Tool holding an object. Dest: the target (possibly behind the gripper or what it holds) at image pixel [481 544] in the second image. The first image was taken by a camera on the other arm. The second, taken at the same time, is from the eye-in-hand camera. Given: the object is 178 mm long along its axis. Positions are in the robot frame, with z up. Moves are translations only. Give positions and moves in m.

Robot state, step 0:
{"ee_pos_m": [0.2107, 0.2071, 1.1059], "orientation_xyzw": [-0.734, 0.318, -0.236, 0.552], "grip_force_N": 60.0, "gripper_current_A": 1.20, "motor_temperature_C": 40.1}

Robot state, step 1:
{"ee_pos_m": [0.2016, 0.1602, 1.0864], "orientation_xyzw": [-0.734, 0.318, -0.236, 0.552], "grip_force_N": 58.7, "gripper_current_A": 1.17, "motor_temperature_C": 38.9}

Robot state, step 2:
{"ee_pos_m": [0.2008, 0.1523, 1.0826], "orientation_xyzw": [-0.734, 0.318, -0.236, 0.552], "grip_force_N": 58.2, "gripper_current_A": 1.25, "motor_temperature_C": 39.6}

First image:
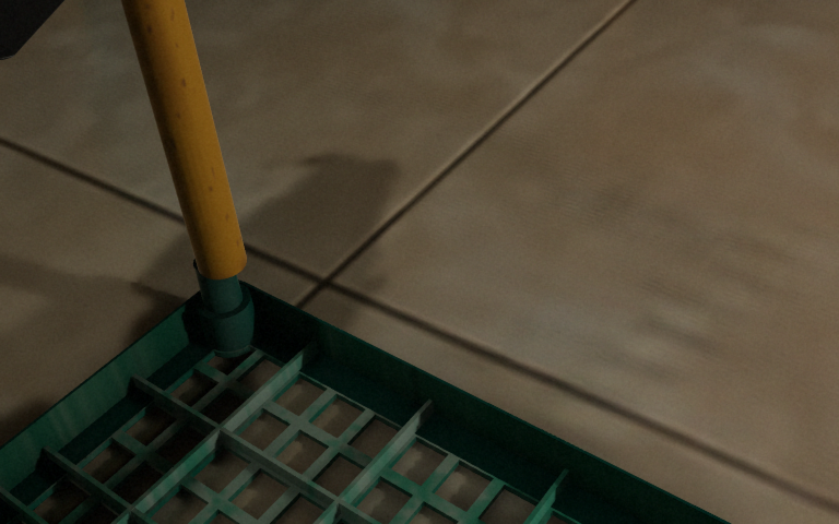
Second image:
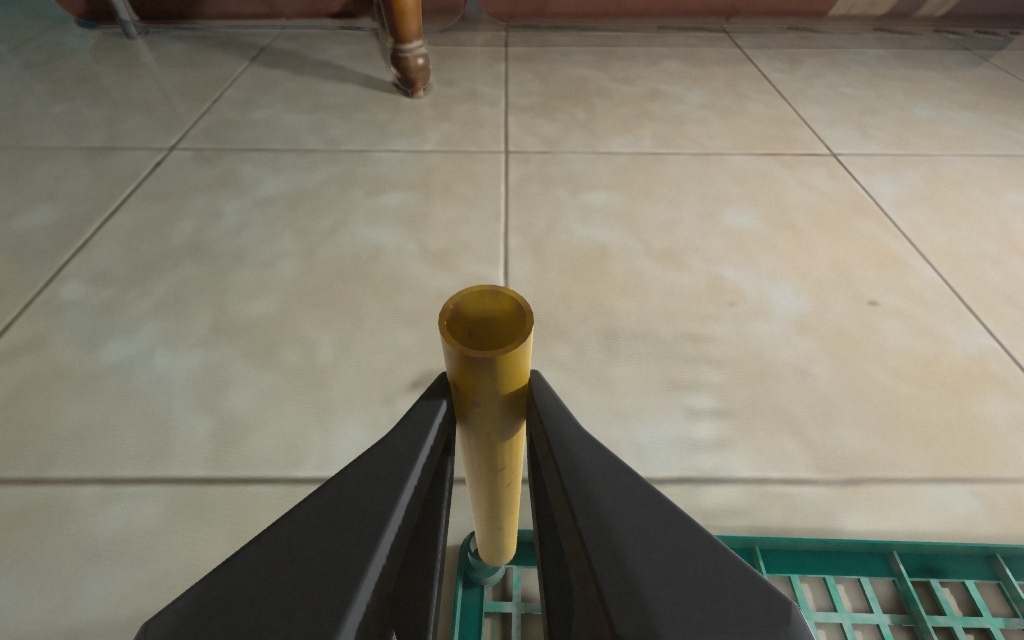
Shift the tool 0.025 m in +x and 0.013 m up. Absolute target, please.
[0.2258, 0.1523, 1.0956]

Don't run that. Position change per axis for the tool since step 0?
[-0.0099, -0.0548, -0.0233]
